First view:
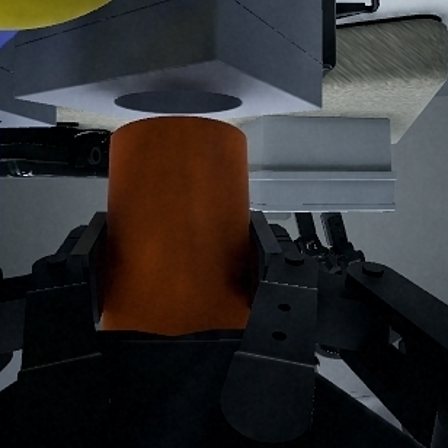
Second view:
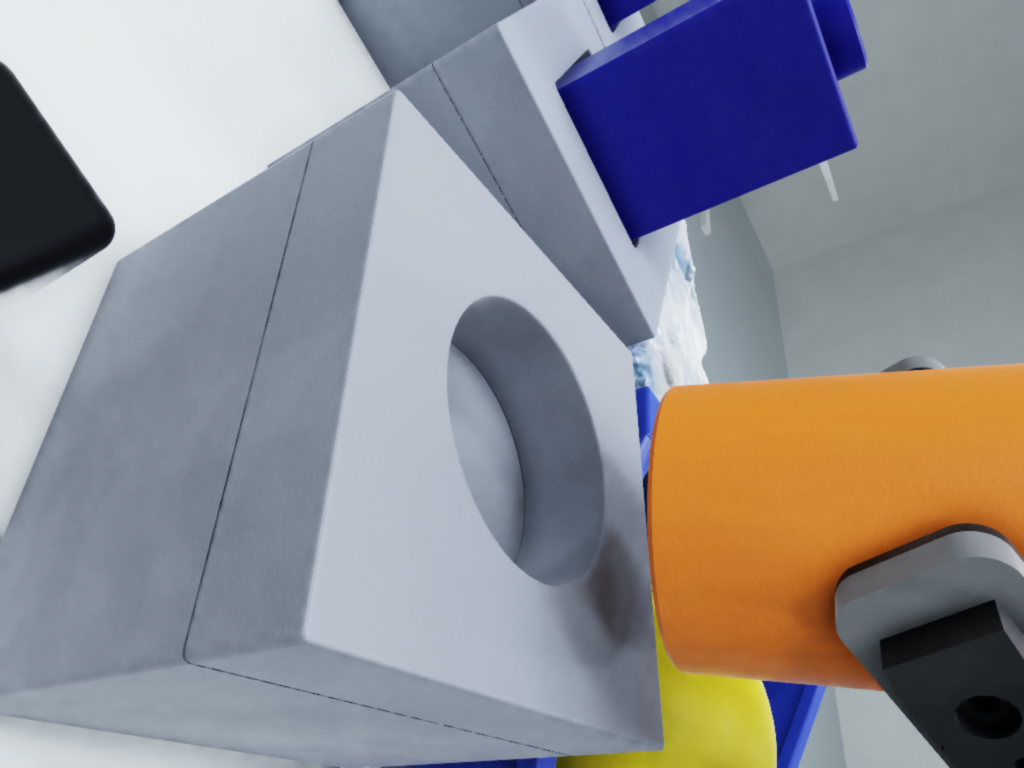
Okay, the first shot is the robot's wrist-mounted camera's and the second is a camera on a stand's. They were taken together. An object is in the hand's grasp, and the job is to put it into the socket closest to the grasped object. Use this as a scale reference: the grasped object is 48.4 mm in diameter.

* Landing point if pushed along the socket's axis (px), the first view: (179, 92)
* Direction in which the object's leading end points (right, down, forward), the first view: [-0.01, -0.97, 0.26]
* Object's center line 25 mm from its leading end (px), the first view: (179, 210)
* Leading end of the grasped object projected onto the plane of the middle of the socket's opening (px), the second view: (590, 543)
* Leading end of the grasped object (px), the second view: (680, 524)
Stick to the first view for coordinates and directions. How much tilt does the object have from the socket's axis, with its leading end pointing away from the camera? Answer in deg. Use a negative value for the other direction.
14
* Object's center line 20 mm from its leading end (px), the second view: (803, 525)
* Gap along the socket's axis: 17.6 mm
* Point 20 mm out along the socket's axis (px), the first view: (178, 152)
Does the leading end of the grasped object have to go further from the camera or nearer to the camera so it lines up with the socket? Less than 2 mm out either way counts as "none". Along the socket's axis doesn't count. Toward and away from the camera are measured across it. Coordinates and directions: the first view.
Further
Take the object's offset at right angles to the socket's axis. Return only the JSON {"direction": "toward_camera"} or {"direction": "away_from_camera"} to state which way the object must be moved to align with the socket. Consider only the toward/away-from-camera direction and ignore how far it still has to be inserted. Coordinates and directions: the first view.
{"direction": "away_from_camera"}
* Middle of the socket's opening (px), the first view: (178, 104)
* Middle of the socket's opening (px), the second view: (538, 435)
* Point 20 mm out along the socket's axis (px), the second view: (641, 404)
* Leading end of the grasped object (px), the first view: (178, 141)
